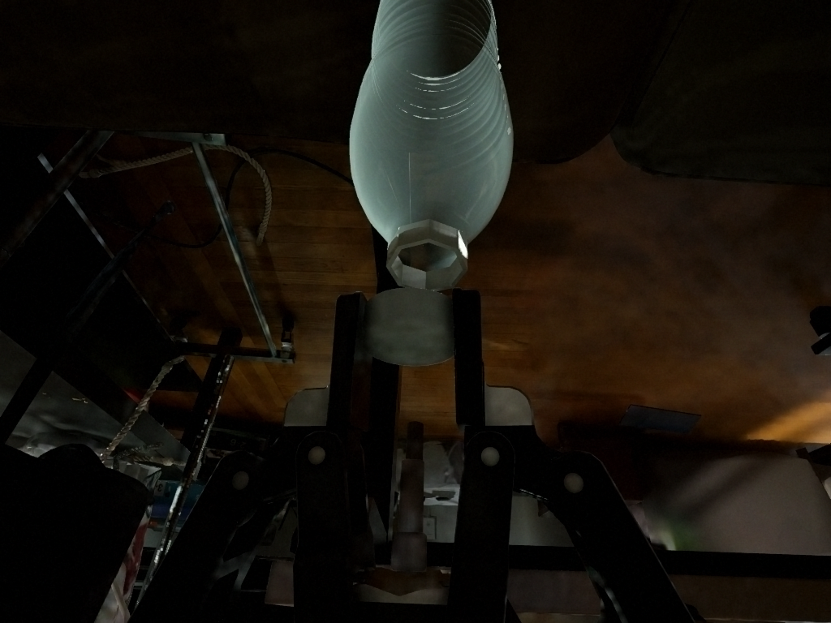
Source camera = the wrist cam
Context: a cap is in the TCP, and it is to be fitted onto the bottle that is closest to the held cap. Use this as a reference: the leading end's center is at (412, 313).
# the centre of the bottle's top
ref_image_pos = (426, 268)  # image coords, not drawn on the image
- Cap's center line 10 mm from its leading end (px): (411, 342)
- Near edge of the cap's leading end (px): (412, 286)
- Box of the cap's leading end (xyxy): [364, 286, 461, 334]
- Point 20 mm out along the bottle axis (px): (425, 322)
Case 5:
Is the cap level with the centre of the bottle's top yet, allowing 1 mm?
No
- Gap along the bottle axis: 10.6 mm
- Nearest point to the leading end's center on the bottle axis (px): (426, 295)
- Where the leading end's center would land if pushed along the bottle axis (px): (413, 286)
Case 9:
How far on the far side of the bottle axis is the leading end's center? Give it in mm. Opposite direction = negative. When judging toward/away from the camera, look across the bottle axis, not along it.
8.7
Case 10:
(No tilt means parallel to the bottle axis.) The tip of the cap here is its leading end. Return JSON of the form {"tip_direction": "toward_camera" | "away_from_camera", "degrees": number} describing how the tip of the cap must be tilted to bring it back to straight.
{"tip_direction": "away_from_camera", "degrees": 6.7}
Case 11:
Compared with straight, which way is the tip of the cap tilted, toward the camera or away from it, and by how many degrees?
Toward the camera, 6.7°
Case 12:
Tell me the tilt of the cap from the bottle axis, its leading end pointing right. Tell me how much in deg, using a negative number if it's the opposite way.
0.3
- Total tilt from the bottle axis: 6.7°
